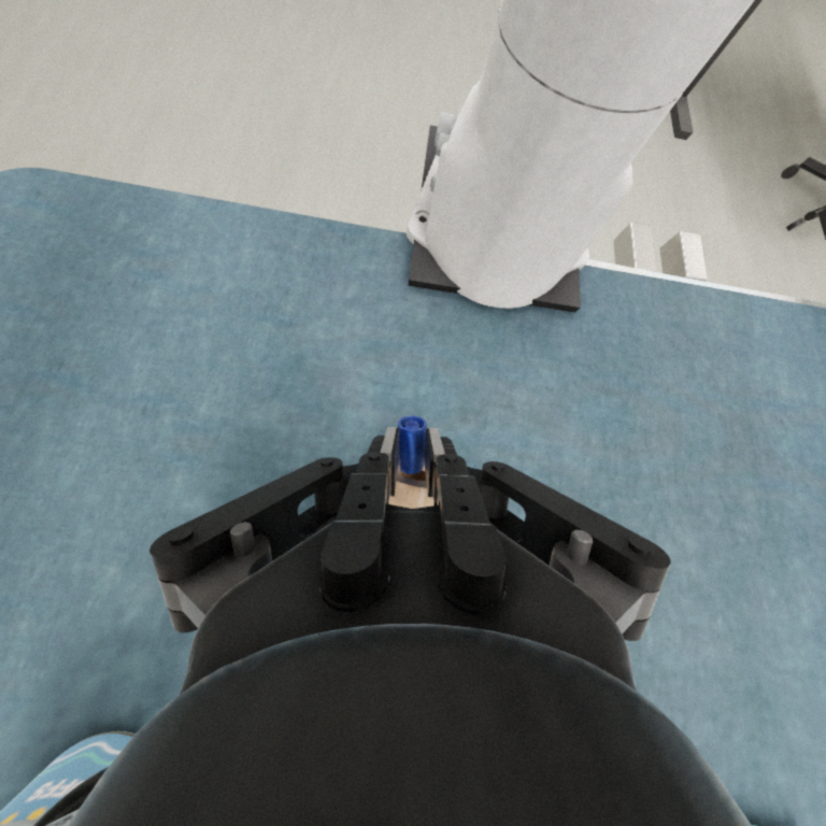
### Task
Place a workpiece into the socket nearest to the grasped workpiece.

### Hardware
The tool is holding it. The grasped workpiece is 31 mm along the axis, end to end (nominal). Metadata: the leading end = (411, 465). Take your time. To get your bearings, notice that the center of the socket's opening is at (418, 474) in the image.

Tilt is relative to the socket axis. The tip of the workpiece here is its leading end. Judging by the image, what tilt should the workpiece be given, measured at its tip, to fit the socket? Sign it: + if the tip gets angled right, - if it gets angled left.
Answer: -6°
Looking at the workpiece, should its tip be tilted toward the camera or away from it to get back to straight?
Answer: toward
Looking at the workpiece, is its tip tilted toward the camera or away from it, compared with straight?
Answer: away
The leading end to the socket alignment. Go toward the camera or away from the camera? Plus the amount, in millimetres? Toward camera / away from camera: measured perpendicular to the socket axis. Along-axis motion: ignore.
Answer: Can't tell exactly from this view: probably between 8.0 mm toward and 2.0 mm away. A closer look or another angle would help.
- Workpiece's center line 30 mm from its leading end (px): (412, 424)
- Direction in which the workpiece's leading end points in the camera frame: [-0.02, 0.87, 0.50]
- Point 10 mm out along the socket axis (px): (421, 458)
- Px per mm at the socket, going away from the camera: 0.5
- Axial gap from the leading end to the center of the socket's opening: 4.7 mm
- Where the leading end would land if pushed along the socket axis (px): (409, 473)
